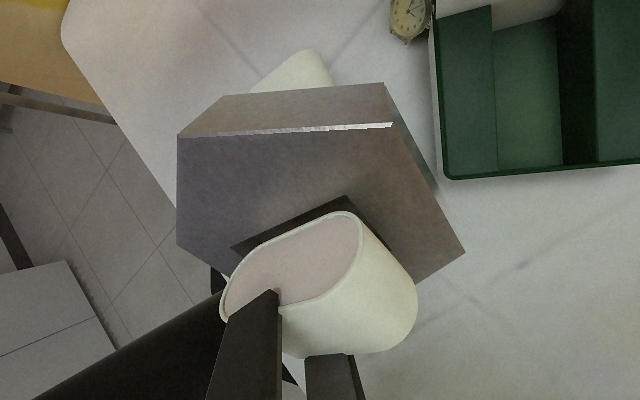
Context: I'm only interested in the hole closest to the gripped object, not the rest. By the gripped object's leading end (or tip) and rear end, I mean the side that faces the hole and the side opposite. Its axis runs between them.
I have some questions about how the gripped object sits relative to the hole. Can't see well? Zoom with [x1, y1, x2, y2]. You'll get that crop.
[220, 50, 520, 350]
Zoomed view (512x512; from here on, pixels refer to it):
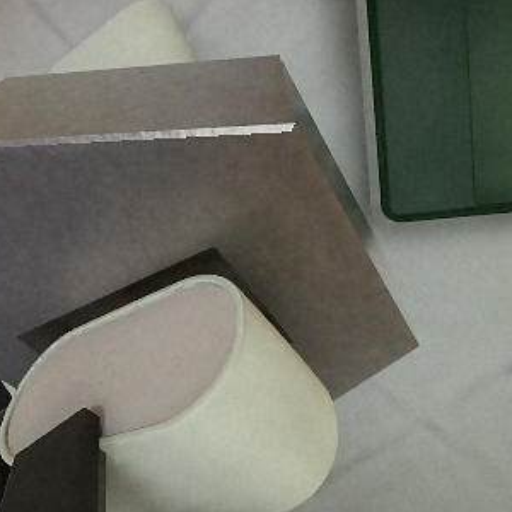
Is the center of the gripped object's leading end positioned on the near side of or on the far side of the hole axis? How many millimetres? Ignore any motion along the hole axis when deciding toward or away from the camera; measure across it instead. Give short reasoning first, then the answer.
Leading end at (169,347), hole at (146,339)
Gap along the axis ≈ 4.1 mm
Pushed straight in, it lands at (171,336)
Its miss has a component of 8.1 px to the near side
Scale that way ≈ 1.97 px/mm
Offset = 8.1 / 1.97 = 4.1 mm
Final answer: near side, 4.1 mm
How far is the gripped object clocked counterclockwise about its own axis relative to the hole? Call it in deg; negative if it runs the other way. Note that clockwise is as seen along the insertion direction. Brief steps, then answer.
Across its leading end, its midline runs from (106,370) to (247,319)
Matched to the hole, that would run from (105,369) to (249,320)
So it's rolled about 2° counterclockwise
Final answer: 2
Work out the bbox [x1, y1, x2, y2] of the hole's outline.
[15, 245, 295, 399]
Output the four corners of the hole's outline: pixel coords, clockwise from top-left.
(15,337), (214,245), (295,343), (103,399)
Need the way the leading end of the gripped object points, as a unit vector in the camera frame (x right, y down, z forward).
[0.13, -0.66, 0.74]
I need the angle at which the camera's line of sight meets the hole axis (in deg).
55 degrees
